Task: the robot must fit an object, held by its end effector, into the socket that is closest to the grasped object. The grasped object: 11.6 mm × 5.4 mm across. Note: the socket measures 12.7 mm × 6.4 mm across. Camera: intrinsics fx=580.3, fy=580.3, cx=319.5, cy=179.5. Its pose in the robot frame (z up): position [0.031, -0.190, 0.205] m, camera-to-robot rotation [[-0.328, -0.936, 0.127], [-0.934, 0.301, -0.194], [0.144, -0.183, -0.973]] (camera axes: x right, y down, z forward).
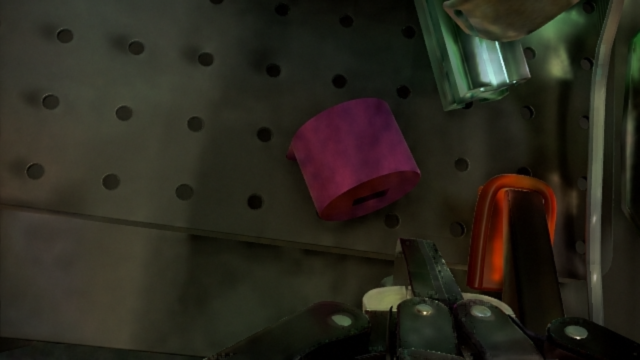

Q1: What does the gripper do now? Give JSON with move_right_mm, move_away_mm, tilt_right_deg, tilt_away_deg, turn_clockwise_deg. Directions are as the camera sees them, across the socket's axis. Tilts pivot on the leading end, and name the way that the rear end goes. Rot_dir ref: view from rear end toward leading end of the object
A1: {"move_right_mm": 4.8, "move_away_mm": 2.2, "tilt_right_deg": -9, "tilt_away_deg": 14, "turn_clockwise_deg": -7}
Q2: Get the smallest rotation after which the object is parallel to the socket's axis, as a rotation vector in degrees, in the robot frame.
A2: [-1, -16, -5]
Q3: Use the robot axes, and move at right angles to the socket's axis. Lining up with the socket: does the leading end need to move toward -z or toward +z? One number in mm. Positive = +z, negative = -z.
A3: -1
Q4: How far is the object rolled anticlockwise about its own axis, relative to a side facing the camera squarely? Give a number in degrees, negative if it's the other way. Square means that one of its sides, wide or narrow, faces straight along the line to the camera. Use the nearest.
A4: -25
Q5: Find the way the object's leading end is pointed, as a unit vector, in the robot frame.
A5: [0.87, 0.09, -0.49]
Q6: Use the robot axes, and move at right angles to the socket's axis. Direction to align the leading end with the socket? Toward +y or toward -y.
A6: -y
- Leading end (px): (389, 279)
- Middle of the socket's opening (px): (370, 197)
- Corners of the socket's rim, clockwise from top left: (354, 199), (390, 187), (386, 195), (351, 206)
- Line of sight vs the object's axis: 67 degrees
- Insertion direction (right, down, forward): [-0.35, -0.87, 0.34]
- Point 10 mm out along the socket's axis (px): (382, 224)
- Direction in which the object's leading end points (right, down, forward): [-0.44, -0.70, 0.57]
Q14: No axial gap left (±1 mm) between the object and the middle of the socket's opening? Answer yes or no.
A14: No
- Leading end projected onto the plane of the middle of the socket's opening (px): (356, 201)
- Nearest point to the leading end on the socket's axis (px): (404, 274)
